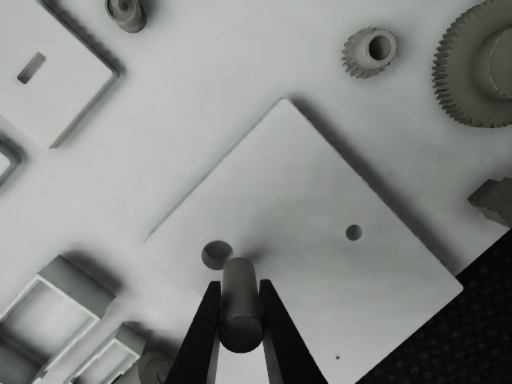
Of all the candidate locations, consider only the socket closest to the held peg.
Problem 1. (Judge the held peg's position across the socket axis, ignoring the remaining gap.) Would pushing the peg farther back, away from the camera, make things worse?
Yes

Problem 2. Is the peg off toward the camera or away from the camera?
away from the camera

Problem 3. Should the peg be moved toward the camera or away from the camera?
toward the camera

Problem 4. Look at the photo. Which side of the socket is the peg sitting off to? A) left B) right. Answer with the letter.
B

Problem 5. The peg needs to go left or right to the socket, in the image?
Left

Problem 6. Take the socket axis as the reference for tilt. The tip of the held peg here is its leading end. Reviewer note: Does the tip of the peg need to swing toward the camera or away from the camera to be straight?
The tip needs to swing 2° toward the camera.

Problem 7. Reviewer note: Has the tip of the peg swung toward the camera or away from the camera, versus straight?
The tip has swung 2° away from the camera.
